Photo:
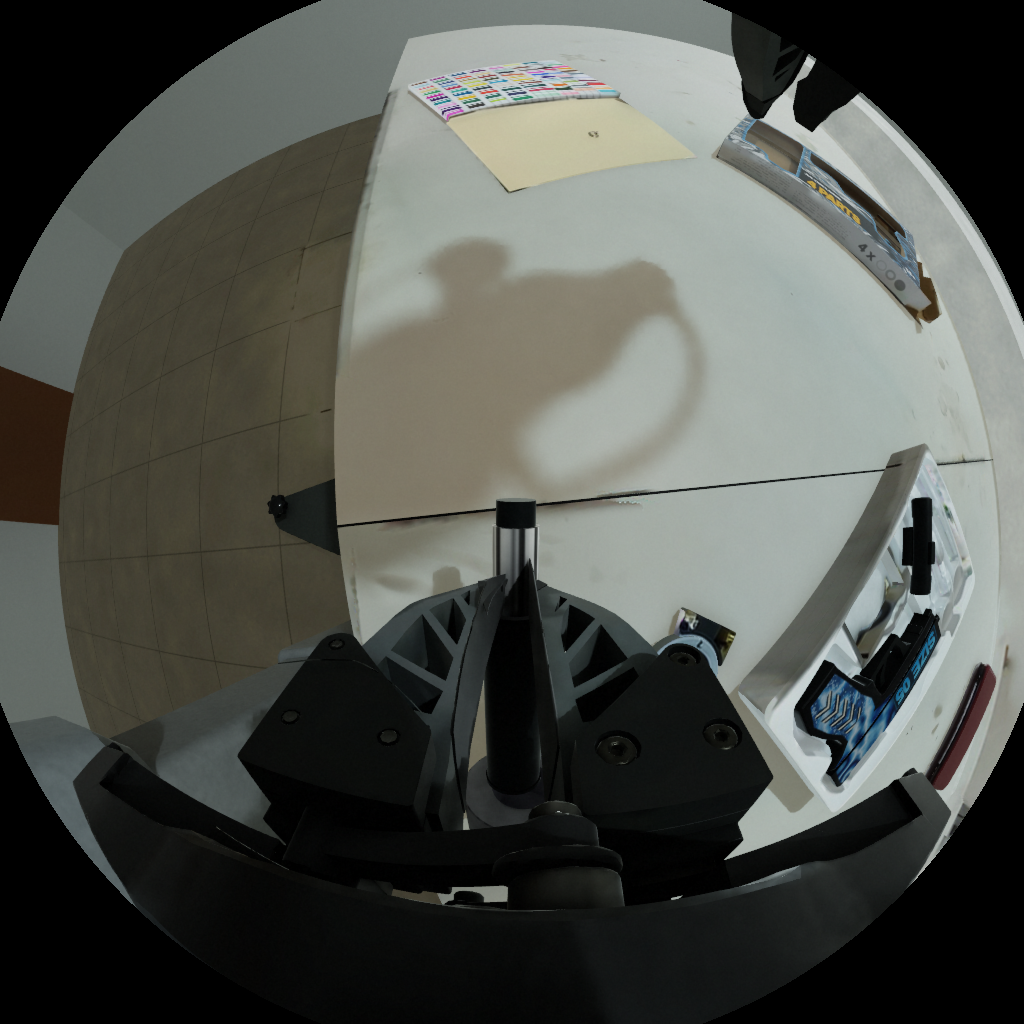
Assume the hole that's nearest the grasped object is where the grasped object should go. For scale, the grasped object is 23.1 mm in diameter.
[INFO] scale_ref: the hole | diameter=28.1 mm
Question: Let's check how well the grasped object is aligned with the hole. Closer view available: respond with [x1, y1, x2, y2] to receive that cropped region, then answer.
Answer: [350, 610, 670, 930]
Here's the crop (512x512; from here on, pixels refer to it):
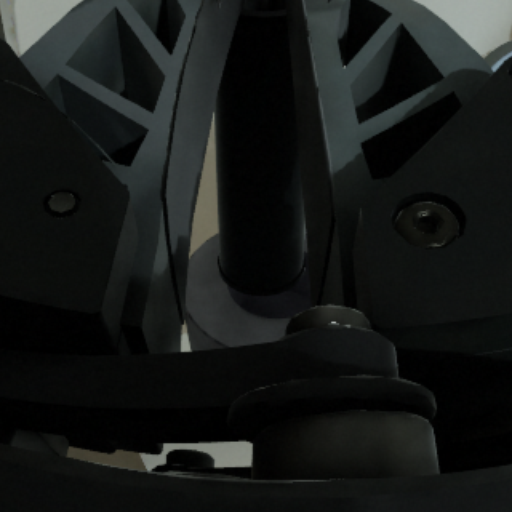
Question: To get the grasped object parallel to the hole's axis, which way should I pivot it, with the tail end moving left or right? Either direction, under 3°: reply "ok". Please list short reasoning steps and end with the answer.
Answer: Leading end at (261, 266)
50 mm back along its center line: (263, 120)
If it were straight, that would be at (257, 125)
The difference has a component of 5.6 px right
At about 4.46 px/mm, that's 5.6 / 4.46 = 1.3 mm
Its tail end leans asin(1.3 / 50) = 1° that way, so its leading end points left
=> ok
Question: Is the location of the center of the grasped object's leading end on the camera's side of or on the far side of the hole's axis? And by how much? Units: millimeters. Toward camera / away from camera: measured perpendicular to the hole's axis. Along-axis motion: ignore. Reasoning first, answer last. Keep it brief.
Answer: Leading end at (261, 266), hole at (277, 280)
Gap along the axis ≈ 10.2 mm
Pushed straight in, it lands at (262, 287)
Its miss has a component of 6.7 px towards the camera
Scale that way ≈ 2.59 px/mm
Offset = 6.7 / 2.59 = 2.6 mm
=> camera's side, 2.6 mm
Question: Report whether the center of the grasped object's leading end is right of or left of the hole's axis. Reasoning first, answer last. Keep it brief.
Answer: Leading end at (261, 266), hole at (277, 280)
Gap along the axis ≈ 10.2 mm
Pushed straight in, it lands at (262, 287)
Its miss has a component of 15.9 px left
Scale that way ≈ 3.61 px/mm
Offset = 15.9 / 3.61 = 4.4 mm
=> left
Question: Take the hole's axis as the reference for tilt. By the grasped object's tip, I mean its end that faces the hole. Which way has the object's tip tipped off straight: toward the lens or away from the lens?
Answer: Toward the lens, by 2°.
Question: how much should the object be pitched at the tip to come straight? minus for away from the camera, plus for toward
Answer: -2°
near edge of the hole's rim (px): (278, 318)
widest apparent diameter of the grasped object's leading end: 87 px
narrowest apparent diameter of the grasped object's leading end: 59 px
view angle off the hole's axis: 38°
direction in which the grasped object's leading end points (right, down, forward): [-0.01, 0.99, 0.13]
